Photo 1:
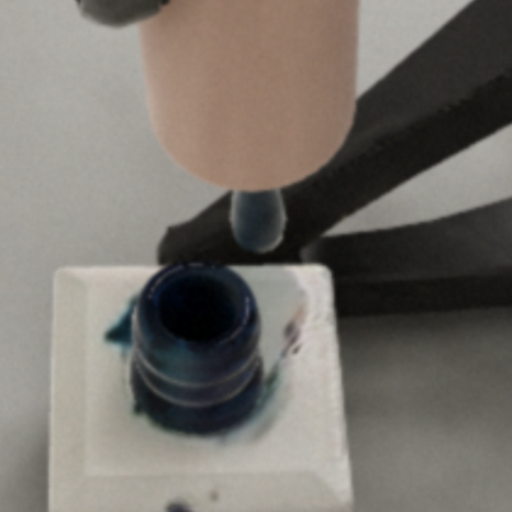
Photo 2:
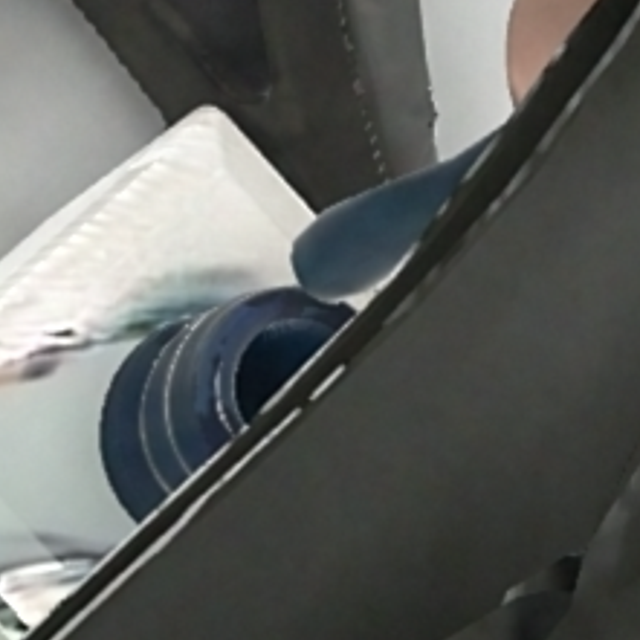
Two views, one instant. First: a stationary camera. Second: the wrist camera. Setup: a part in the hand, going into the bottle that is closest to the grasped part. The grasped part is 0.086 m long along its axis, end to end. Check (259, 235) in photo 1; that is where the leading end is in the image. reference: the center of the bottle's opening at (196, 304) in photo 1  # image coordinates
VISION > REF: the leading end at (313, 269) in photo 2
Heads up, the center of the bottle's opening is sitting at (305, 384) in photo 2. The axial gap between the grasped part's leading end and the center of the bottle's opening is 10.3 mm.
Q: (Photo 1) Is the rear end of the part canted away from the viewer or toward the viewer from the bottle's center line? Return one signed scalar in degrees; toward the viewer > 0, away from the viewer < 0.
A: 12.7

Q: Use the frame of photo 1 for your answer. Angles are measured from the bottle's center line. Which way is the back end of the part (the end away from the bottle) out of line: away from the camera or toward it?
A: Toward it

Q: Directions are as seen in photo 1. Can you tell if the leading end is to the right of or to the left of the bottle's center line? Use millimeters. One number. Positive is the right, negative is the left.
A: 5

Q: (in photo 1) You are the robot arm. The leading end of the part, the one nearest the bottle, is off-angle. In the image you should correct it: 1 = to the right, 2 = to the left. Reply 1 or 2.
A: 2

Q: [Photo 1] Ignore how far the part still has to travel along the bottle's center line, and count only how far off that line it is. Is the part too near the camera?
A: No

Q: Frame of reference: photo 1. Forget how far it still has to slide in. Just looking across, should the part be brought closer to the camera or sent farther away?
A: closer
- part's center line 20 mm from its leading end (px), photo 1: (253, 130)
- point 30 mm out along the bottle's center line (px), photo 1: (200, 89)
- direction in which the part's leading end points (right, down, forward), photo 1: [-0.14, 0.44, 0.89]
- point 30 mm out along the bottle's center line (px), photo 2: (571, 245)
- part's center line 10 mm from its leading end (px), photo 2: (433, 203)
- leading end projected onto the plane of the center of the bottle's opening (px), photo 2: (234, 315)
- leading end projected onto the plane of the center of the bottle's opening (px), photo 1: (255, 300)
